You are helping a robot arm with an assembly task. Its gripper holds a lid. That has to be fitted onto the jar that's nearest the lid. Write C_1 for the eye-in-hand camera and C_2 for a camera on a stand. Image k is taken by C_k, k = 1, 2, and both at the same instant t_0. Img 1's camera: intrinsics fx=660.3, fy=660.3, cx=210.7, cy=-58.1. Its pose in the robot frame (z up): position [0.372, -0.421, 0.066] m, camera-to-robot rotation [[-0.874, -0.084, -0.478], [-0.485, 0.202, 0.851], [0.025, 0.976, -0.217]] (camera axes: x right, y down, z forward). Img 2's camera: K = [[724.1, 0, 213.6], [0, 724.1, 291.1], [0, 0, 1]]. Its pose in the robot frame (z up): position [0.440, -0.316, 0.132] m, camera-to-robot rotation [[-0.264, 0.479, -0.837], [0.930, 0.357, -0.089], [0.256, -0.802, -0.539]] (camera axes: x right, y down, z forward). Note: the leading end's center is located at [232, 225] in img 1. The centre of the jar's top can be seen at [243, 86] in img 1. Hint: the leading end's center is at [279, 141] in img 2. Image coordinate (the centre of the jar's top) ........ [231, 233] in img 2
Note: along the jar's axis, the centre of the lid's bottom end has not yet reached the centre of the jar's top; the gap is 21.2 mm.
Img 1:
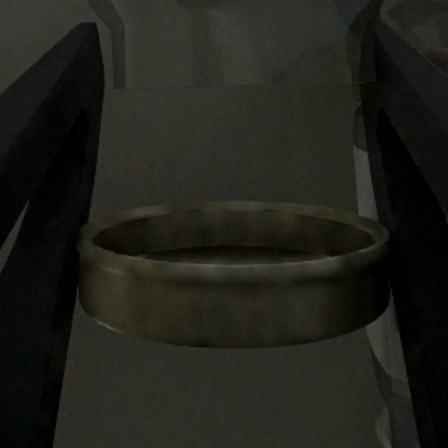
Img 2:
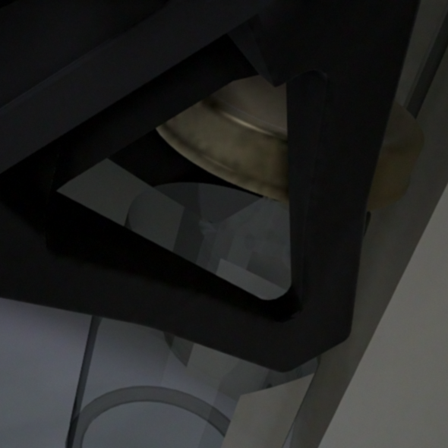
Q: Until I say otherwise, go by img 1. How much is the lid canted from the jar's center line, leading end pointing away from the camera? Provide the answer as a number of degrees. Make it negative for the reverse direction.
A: 0

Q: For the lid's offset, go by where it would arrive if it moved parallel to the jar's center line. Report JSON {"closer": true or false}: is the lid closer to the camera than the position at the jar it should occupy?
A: {"closer": false}

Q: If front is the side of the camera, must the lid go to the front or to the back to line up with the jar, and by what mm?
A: To the front, 2 mm.

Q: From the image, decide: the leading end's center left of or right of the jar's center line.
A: left
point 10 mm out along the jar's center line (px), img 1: [245, 151]
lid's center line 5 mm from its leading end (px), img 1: [232, 260]
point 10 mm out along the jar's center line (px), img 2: [246, 188]
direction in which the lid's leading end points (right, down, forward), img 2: [-0.26, 0.79, 0.55]
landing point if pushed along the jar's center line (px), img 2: [246, 241]
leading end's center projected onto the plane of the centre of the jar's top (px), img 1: [228, 86]

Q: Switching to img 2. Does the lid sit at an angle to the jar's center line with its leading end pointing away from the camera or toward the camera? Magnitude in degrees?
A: away, 1°

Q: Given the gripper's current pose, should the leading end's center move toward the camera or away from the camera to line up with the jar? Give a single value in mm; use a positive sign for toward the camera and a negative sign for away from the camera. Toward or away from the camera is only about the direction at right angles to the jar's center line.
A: -1

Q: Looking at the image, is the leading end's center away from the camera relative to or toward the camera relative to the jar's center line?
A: toward
